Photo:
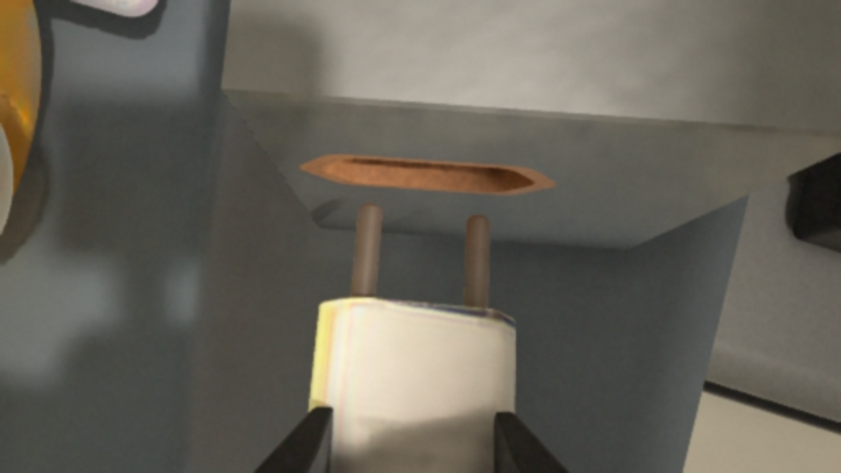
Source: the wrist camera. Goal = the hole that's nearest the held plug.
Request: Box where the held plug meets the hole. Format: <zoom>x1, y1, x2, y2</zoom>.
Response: <zoom>200, 23, 650, 473</zoom>
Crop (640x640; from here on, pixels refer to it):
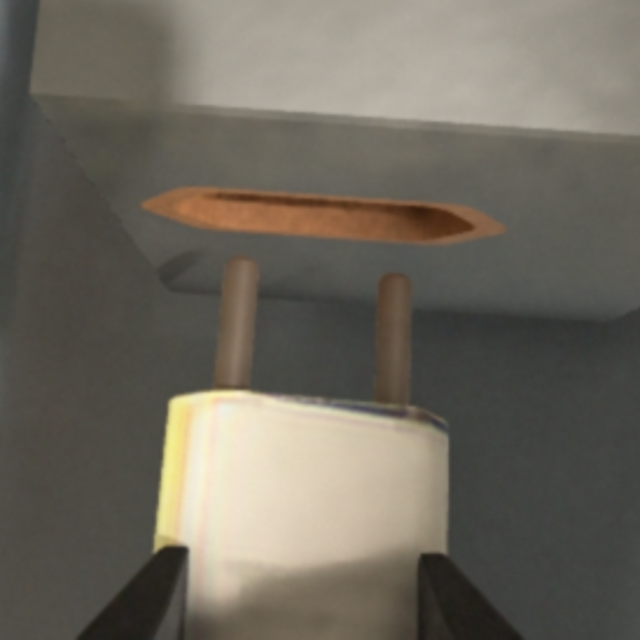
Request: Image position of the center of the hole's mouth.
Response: (323, 218)
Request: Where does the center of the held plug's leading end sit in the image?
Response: (319, 266)
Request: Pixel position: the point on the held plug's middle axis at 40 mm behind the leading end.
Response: (300, 590)
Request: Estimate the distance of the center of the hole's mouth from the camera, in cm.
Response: 13.0 cm
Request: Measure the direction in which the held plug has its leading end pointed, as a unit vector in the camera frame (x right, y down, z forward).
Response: [0.06, -0.94, 0.33]
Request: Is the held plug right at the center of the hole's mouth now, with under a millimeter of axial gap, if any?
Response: no
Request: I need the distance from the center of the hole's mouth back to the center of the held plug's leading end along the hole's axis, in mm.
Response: 6.0 mm
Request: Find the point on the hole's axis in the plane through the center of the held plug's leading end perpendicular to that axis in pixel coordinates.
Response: (320, 264)
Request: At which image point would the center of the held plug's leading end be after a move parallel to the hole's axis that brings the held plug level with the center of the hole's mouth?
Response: (322, 221)
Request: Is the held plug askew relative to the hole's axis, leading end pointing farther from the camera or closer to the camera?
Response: farther
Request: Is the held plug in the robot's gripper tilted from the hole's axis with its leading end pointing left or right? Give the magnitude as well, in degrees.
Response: 0°
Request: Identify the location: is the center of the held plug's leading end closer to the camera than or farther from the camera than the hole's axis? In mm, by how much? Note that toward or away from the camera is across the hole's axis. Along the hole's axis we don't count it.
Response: farther, 1.5 mm
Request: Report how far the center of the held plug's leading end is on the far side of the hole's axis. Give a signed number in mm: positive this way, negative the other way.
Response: 1.5
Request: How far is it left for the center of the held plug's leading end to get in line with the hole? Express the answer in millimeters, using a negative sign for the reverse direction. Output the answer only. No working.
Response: -0.1
